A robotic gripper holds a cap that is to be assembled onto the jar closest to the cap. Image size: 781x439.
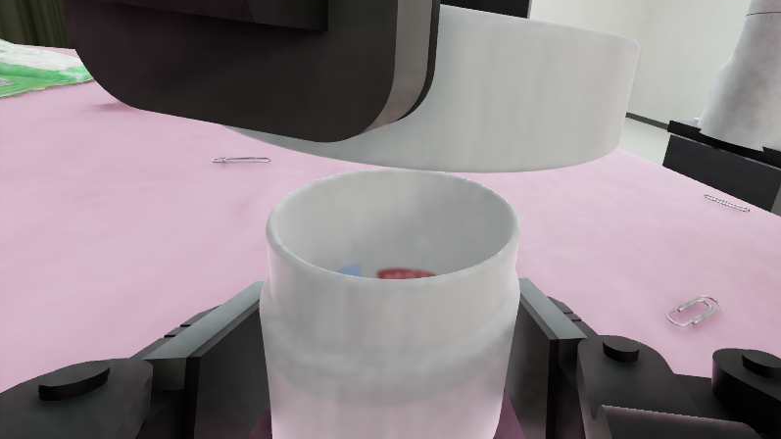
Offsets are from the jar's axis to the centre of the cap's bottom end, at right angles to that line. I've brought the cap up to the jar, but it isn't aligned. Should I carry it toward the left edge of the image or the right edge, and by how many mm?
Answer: The left edge, 3.7 mm
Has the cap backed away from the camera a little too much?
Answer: No
